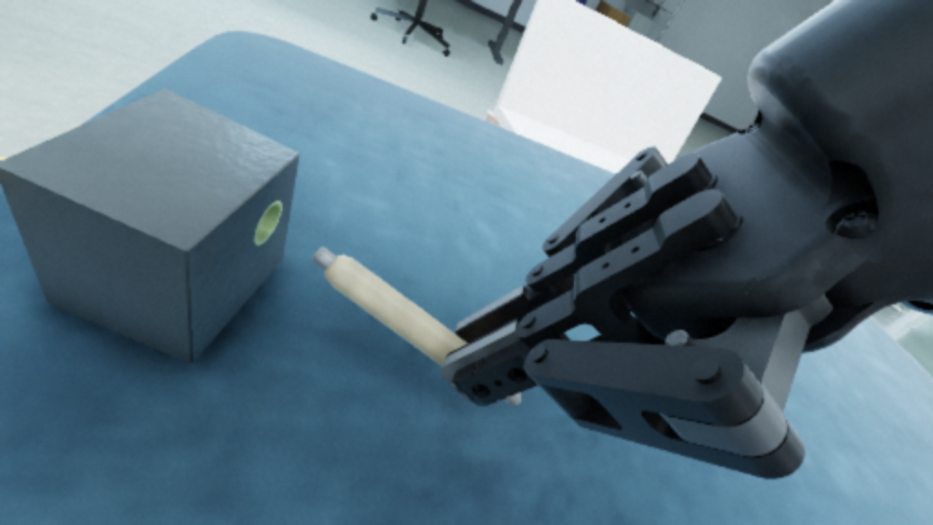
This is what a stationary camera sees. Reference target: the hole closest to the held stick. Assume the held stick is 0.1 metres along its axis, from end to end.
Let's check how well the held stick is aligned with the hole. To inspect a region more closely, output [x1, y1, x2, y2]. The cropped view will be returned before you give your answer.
[220, 100, 510, 390]
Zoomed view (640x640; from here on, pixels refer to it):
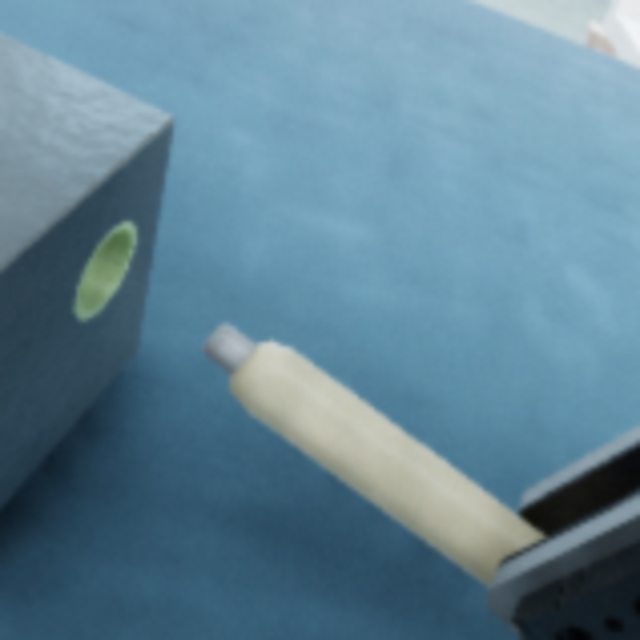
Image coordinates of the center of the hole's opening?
(106, 271)
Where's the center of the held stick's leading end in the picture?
(210, 335)
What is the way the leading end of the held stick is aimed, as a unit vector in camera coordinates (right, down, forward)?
[-0.77, -0.61, -0.20]
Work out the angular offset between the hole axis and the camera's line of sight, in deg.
71
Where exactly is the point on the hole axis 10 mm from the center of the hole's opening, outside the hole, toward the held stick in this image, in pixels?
(162, 297)
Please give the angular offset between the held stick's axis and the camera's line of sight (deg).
86
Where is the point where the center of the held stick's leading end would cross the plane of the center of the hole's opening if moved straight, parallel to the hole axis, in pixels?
(93, 281)
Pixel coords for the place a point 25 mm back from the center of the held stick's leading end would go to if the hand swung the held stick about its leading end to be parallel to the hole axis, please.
(350, 400)
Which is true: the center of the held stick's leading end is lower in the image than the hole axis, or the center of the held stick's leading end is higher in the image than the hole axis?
lower
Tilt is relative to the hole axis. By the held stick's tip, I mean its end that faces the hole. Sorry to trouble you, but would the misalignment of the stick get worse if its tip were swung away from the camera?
No
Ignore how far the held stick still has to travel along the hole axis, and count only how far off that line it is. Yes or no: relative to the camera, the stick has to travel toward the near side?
No
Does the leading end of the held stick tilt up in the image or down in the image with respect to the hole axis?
up
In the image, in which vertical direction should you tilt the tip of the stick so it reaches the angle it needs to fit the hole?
Down
